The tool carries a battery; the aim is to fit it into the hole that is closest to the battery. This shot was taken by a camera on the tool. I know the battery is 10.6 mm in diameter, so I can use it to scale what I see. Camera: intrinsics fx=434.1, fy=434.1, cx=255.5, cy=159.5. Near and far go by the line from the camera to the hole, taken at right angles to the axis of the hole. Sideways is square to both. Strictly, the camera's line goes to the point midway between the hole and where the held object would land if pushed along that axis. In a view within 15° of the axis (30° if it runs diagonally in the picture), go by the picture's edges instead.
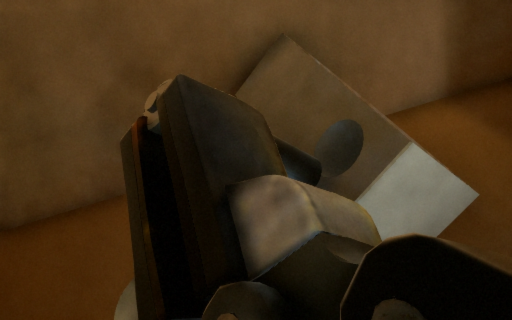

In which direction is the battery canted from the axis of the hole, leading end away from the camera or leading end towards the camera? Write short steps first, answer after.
Leading end at [306, 177]
30 mm back along its center line: [211, 129]
If it were straight, that would be at [208, 123]
The difference has a component of 4.7 px towards the camera
At about 2.25 px/mm, that's 4.7 / 2.25 = 2.1 mm
Its tail end leans asin(2.1 / 30) = 4° that way, so its leading end points away from the camera
Answer: Away
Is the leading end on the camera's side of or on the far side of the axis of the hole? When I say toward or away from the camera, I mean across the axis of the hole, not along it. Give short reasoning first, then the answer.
Leading end at [306, 177], hole at [337, 147]
Gap along the axis ≈ 2.4 mm
Pushed straight in, it lands at [312, 180]
Its miss has a component of 4.1 px away from the camera
Scale that way ≈ 2.78 px/mm
Offset = 4.1 / 2.78 = 1.5 mm
Answer: Far side
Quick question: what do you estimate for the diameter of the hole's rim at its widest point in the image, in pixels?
64 px
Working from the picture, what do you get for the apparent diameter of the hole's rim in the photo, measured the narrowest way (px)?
42 px
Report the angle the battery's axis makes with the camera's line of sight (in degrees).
45°
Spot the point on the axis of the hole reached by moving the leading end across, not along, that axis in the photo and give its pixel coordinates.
[331, 143]
